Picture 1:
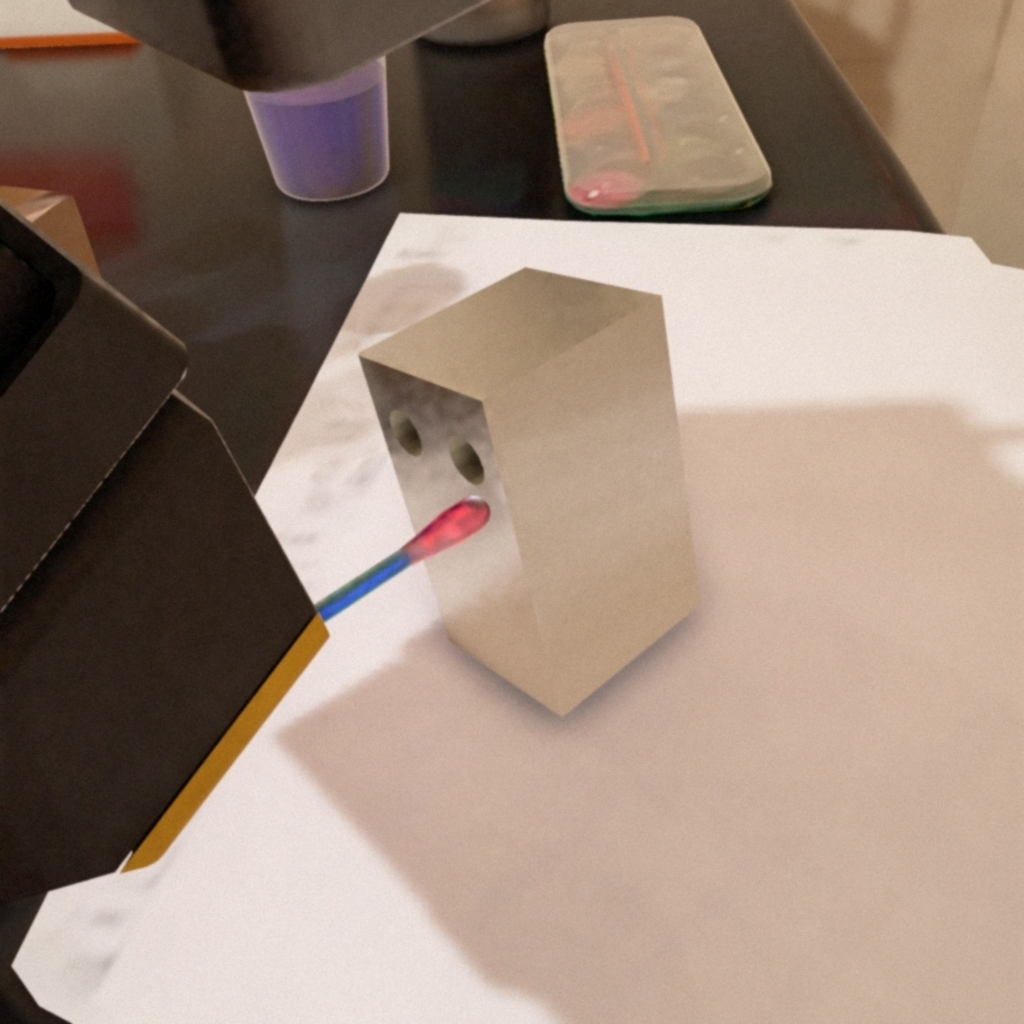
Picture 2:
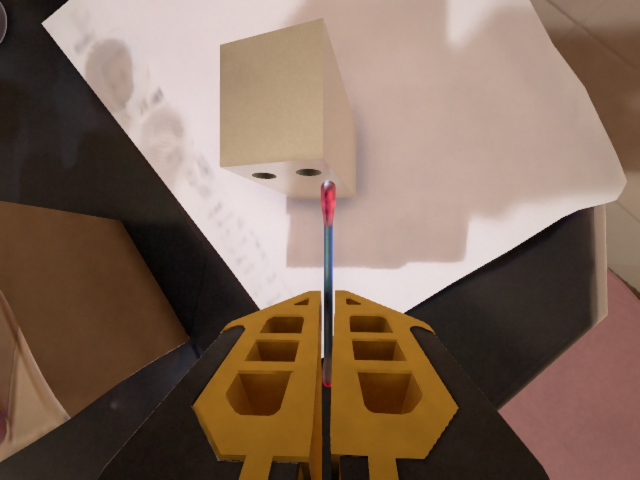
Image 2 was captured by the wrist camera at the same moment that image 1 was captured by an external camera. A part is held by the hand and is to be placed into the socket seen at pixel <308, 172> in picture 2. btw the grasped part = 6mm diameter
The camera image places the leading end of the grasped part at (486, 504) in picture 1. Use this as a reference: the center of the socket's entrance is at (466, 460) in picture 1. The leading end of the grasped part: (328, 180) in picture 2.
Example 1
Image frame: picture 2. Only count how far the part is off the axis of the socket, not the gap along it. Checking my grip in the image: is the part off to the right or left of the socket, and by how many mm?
Right, 7.6 mm

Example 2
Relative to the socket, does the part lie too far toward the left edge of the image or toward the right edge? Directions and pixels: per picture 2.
It lies too far toward the right edge.
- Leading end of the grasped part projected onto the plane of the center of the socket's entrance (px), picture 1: (495, 498)
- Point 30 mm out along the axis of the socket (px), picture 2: (308, 252)

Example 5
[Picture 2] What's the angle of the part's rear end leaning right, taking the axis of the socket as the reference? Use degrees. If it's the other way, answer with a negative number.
0

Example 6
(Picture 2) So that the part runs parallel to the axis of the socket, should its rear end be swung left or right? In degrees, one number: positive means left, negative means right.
0
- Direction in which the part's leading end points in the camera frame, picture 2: [0.00, -1.00, 0.00]
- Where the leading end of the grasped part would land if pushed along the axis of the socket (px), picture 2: (328, 175)

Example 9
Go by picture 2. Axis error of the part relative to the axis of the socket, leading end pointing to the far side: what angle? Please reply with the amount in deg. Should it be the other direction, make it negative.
0
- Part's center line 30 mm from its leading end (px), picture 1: (344, 597)
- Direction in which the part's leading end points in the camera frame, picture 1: [0.74, -0.49, 0.47]

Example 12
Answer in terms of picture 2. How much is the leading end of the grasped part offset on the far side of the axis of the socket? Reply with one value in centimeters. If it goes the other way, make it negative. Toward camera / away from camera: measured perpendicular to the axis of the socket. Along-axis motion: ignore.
+0.38

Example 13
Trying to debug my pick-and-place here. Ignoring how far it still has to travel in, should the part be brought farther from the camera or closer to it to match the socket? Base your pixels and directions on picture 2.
Closer
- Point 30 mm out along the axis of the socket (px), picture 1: (323, 548)
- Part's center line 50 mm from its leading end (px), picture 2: (328, 308)
